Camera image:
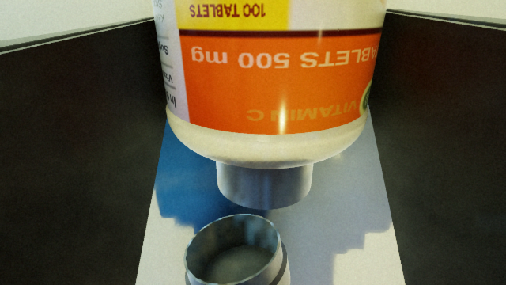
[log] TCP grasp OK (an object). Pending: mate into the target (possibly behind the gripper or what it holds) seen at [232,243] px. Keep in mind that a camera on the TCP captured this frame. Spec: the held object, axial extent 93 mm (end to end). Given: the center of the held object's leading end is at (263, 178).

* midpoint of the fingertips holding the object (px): (263, 26)
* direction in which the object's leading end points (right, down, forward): [0.00, 0.90, 0.44]
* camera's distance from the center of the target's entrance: 10.4 cm
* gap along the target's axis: 24.2 mm
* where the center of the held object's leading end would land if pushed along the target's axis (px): (273, 234)
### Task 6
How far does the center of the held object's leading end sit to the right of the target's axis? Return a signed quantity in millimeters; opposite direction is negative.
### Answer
16.1
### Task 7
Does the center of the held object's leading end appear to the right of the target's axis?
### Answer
yes
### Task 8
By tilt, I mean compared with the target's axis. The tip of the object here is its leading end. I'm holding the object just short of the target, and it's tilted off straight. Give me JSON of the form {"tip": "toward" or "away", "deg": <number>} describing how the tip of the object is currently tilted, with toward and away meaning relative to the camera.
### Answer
{"tip": "away", "deg": 7}
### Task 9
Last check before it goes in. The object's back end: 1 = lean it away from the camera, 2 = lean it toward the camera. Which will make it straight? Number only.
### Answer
1
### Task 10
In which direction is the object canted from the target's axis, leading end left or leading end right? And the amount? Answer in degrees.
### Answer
9° left
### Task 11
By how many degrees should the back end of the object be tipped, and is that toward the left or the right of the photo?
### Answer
9°, toward the left.
